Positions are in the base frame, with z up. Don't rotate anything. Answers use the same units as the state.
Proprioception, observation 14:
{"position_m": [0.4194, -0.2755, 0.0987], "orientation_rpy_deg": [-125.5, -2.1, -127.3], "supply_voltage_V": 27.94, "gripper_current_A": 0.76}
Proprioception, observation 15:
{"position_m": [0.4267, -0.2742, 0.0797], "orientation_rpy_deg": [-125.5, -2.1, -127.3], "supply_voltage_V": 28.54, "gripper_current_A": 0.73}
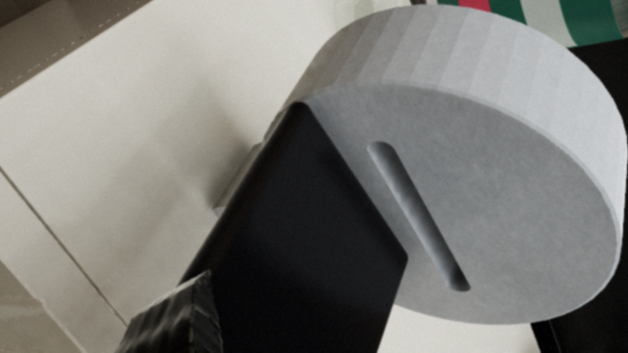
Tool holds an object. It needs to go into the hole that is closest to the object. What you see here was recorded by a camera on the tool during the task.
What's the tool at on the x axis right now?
0.4267 m
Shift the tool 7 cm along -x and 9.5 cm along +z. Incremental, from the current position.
[-0.0700, 0.0000, 0.0950]
